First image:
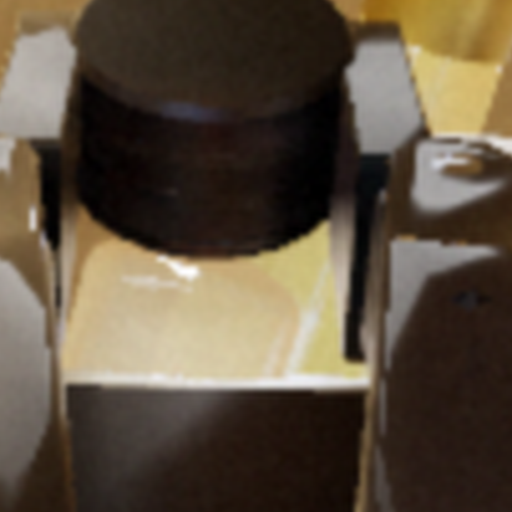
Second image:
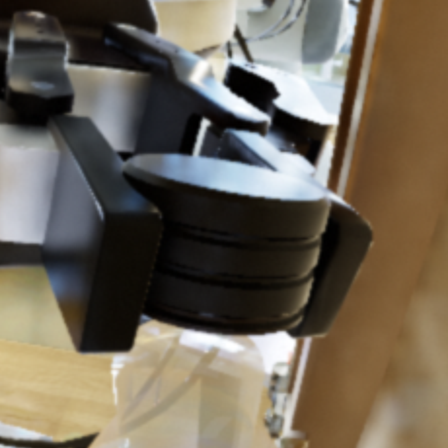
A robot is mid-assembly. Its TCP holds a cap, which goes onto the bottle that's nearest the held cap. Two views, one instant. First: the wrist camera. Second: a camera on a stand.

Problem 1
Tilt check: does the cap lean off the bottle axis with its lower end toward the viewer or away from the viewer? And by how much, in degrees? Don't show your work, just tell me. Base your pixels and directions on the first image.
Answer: Away, 15°

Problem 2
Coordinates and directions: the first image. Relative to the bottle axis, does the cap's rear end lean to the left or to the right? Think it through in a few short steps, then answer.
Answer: Lower end at (208,172)
10 mm back along its center line: (210,95)
If it were straight, that would be at (233,87)
The difference has a component of 19.2 px to the left
At about 9.52 px/mm, that's 19.2 / 9.52 = 2.0 mm
Its rear end leans asin(2.0 / 10) = 12° that way, so its lower end points to the right
Answer: Left
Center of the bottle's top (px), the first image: (193,291)
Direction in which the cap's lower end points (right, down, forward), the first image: [0.00, 0.84, 0.54]
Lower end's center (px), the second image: (206,293)
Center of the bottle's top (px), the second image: (188,364)
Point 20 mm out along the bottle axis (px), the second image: (193,265)
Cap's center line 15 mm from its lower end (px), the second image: (223,195)
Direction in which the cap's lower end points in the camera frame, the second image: [-0.18, 0.89, 0.43]
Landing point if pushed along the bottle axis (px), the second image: (201,360)
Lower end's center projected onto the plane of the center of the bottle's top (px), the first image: (173,286)
